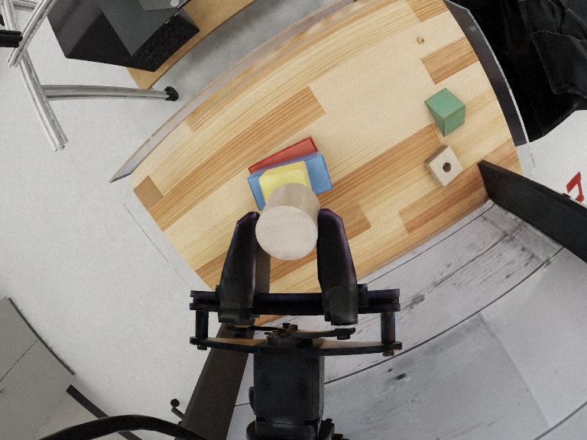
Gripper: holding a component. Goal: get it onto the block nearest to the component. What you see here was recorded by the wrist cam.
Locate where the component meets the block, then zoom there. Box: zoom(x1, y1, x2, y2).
zoom(230, 170, 350, 290)
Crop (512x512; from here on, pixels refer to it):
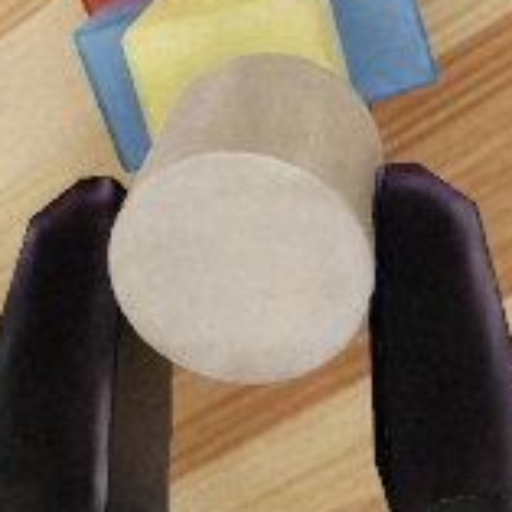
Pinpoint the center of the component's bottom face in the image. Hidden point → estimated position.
(271, 156)
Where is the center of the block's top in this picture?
(238, 101)
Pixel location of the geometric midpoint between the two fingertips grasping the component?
(258, 200)
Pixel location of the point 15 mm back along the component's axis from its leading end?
(256, 210)
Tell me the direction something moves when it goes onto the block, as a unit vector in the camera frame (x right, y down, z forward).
[0.07, -0.36, 0.93]
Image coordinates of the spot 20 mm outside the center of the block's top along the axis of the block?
(223, 142)
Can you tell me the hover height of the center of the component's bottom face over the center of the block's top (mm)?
28
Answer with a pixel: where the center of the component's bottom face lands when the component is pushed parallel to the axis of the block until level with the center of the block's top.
(285, 96)
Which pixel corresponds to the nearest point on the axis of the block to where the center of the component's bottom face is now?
(216, 162)
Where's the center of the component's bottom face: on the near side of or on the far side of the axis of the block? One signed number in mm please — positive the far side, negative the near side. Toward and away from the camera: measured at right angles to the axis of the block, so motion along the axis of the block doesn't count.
-3
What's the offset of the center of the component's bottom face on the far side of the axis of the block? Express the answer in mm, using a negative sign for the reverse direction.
-3
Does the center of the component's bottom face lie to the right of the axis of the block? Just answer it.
yes
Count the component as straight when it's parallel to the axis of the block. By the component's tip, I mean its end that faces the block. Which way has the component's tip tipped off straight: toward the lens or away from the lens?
Toward the lens, by 7°.
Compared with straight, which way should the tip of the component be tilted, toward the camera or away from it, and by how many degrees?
Away from the camera, 7°
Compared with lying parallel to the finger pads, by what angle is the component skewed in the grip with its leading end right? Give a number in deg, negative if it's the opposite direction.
0
